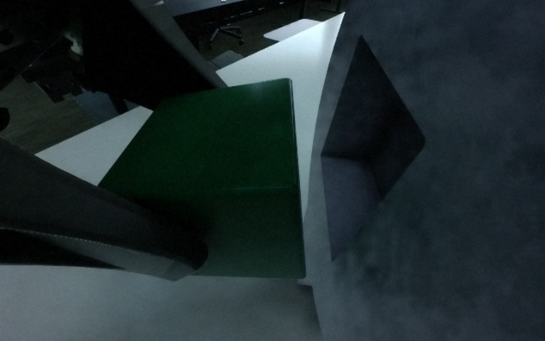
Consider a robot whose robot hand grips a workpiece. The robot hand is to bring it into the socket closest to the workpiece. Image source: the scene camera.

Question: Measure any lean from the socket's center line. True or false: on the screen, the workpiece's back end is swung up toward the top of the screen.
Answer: False

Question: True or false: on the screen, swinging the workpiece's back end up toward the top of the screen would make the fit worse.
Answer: False

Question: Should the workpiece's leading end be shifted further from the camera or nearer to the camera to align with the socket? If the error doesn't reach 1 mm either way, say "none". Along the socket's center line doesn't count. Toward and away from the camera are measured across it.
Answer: nearer

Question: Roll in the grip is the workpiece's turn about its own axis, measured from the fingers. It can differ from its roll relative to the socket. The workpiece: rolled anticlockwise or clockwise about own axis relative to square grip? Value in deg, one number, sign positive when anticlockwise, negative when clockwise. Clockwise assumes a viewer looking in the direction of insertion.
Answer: +0.9

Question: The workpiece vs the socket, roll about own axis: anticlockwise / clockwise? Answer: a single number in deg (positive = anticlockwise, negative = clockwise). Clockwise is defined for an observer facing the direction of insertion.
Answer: +1.1

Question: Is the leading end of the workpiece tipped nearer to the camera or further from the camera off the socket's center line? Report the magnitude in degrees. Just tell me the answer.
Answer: nearer, 7.1 degrees

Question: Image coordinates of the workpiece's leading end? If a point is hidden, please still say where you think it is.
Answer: [299, 178]

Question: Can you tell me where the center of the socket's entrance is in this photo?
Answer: [345, 152]

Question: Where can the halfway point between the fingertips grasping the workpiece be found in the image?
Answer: [220, 179]

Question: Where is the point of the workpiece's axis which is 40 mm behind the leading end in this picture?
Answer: [191, 185]

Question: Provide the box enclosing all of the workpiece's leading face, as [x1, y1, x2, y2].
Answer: [291, 74, 306, 280]

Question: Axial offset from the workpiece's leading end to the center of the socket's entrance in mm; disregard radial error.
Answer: 13.5 mm

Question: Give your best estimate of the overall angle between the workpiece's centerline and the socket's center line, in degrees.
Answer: 12.5 degrees
